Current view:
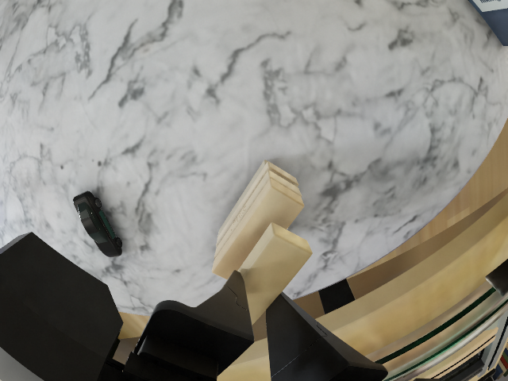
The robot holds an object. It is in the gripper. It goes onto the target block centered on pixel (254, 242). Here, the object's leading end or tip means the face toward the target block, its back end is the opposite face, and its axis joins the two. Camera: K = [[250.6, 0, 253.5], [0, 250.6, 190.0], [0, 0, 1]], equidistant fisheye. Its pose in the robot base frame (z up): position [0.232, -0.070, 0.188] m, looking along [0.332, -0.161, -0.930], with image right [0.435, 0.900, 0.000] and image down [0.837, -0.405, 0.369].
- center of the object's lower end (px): (254,279)
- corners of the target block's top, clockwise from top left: (271,185), (306,205), (241,287), (210,272)
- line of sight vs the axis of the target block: 33.6 degrees
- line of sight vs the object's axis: 38.1 degrees
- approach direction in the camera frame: [0.00, -0.37, 0.93]
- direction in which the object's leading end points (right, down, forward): [-0.03, -0.30, 0.95]
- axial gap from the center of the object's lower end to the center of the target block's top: 14.9 mm
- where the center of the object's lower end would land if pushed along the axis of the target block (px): (254,264)
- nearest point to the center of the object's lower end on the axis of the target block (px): (254,257)
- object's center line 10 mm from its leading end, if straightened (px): (254,290)

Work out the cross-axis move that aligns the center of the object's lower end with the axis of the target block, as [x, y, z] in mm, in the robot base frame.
[-15.1, 7.3, 0.0]

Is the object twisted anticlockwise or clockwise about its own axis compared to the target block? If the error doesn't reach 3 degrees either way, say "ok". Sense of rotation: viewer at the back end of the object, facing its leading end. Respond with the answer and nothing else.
ok

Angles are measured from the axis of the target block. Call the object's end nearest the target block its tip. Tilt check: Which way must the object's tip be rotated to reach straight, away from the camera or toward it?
The tip must be rotated 3.9° toward the camera.

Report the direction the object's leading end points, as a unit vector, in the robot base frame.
[0.05, -0.06, -1.00]

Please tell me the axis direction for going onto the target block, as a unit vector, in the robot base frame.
[0.00, 0.00, -1.00]

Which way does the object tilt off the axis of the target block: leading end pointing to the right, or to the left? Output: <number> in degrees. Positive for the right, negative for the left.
-1.6

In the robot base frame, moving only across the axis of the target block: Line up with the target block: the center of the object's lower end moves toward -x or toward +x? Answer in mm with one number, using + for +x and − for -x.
-15.1

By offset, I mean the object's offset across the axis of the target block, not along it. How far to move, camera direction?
16.8 mm toward the camera.

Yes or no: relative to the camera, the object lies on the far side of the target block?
Yes
